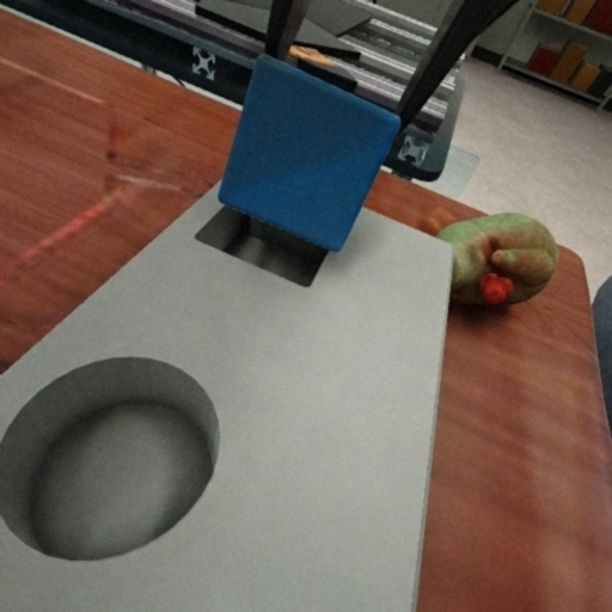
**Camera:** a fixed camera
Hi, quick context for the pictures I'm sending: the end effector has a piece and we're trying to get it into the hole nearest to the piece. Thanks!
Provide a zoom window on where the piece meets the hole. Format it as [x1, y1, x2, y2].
[170, 40, 480, 350]
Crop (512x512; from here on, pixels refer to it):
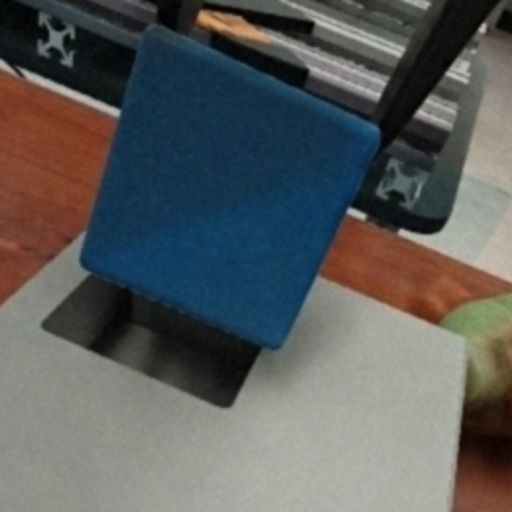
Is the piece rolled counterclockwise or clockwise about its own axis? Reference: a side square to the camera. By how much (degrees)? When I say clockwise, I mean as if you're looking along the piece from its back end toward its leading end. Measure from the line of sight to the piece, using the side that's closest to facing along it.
clockwise, 4°
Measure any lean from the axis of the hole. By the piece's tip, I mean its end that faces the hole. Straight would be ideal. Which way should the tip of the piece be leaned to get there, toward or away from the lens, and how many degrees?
Away from the lens, 18°
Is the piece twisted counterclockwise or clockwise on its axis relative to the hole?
counterclockwise
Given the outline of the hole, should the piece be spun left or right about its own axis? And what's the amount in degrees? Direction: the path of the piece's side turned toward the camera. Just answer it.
left, 6°
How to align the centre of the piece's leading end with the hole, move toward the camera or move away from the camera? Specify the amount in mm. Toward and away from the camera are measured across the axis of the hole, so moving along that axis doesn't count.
toward, 0.7 mm
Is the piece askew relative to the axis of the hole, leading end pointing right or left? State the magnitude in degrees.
left, 7°
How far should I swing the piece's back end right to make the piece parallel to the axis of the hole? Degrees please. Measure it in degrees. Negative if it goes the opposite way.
-7
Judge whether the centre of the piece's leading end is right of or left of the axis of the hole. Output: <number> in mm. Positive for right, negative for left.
2.6
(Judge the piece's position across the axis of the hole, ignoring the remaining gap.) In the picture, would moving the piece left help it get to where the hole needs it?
Yes
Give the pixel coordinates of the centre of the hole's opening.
(172, 314)
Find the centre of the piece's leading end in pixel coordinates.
(195, 286)
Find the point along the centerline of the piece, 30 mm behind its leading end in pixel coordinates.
(271, 89)
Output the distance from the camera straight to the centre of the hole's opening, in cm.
10.8 cm
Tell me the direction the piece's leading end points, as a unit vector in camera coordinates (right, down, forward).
[-0.37, 0.81, 0.46]
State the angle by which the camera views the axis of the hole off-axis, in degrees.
53°
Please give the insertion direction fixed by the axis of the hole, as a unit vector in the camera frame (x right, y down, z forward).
[-0.24, 0.65, 0.72]
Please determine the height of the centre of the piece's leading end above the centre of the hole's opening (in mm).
5.9 mm
